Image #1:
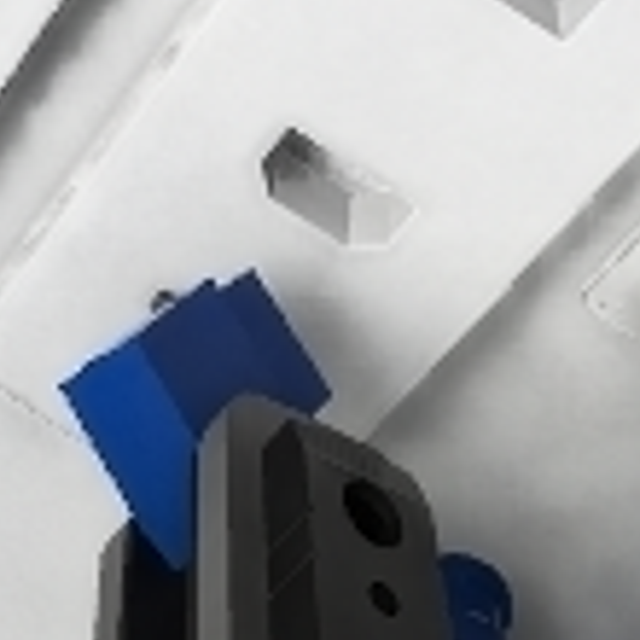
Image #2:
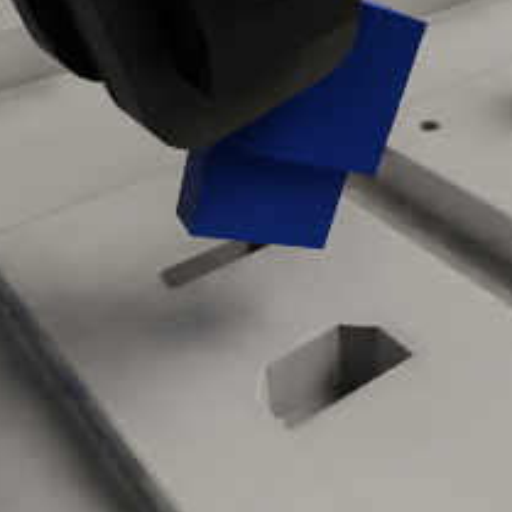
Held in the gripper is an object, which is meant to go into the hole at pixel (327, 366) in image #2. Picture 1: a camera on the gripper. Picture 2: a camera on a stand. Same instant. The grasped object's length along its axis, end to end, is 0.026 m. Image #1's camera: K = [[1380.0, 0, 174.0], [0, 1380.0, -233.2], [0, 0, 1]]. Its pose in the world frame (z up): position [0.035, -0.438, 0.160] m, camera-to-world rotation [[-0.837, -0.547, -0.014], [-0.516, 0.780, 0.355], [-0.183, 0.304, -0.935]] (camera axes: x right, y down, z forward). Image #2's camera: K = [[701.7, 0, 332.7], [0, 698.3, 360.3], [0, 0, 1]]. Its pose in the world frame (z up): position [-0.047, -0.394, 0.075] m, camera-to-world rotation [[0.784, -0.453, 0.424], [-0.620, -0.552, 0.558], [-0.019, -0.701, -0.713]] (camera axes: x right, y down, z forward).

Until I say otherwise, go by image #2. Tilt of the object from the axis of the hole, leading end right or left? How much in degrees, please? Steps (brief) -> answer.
Leading end at [248, 228]
10 mm back along its center line: [270, 144]
If it were straight, that would be at [238, 149]
The difference has a component of 31.5 px right
At about 9.35 px/mm, that's 31.5 / 9.35 = 3.4 mm
Its tail end leans asin(3.4 / 10) = 20° that way, so its leading end points left
Answer: Left, 20°

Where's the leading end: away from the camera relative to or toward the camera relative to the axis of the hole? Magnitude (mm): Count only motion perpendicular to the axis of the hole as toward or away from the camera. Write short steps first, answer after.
Image #2: leading end at [248, 228], hole at [327, 366]
Image #1: leading end at [268, 344], hole at [331, 196]
Let g be the gap along the axis, d the offset away from image #2's camera, and s the offset to the right in image #2
s ≈ -7.9 mm
In image #2 it looks 16.4 mm out along the axis: 0.7 g + 0.72 d + 0.05 s = 16.4
In image #1 it looks -5.0 mm across the axis (right is positive): -0.87 d - 0.5 s = -5.0
Solving: g = 13.4 mm, d = 10.3 mm
Answer: Away, 10.3 mm

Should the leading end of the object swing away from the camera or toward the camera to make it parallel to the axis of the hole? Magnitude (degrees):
Away, 14°

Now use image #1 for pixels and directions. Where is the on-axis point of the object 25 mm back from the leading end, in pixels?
[156, 449]

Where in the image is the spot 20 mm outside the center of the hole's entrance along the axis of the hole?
[317, 306]

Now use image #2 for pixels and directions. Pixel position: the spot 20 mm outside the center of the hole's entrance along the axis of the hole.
[322, 227]

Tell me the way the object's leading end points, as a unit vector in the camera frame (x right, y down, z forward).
[-0.30, 0.83, 0.48]

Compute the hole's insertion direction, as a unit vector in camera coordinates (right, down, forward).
[0.02, 0.70, 0.71]

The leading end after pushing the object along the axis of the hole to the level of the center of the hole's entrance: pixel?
[259, 314]

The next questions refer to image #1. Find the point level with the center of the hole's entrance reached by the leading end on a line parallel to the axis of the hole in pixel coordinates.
[281, 270]
